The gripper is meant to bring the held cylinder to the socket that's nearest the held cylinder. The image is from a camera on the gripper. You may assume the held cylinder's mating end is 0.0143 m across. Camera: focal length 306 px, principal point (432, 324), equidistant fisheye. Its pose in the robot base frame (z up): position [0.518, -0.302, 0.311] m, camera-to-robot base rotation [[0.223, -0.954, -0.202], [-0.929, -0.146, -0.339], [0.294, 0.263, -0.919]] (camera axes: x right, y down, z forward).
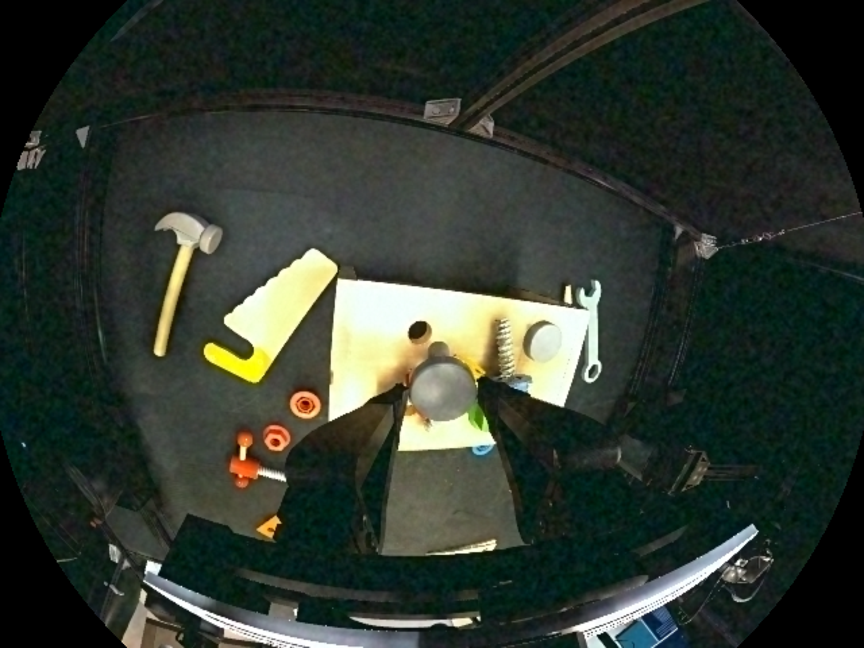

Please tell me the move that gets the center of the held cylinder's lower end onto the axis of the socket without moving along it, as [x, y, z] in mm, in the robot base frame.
[7.4, 11.0, 0.0]
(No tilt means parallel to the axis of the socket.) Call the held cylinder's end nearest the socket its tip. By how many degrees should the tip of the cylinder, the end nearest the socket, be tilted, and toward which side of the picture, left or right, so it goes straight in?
16° to the left
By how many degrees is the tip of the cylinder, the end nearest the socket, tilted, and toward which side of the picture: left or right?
16° to the right
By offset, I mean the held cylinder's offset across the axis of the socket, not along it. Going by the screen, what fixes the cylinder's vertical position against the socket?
Bring it higher
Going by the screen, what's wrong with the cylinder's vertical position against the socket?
It's low
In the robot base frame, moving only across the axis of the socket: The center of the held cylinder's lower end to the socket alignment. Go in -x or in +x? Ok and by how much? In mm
+x, 7 mm
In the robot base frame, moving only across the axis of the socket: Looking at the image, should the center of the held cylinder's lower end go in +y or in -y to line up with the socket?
+y
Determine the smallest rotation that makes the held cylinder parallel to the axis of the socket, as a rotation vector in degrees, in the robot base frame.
[15, 5, 0]
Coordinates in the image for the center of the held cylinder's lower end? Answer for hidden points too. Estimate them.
(438, 351)
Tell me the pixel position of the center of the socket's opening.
(420, 332)
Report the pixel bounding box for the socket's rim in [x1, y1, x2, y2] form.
[408, 320, 432, 344]
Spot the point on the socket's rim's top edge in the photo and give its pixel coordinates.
(420, 320)
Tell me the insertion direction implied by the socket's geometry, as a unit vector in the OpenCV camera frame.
[-0.29, -0.26, 0.92]
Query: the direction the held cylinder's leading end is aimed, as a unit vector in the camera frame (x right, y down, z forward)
[-0.02, -0.30, 0.96]
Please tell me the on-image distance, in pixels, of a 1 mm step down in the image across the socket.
1.5
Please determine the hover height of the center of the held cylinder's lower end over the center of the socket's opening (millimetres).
11 mm
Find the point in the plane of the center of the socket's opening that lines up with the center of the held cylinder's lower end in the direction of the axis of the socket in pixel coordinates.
(433, 345)
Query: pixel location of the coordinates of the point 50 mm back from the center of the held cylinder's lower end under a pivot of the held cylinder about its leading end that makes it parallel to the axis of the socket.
(470, 385)
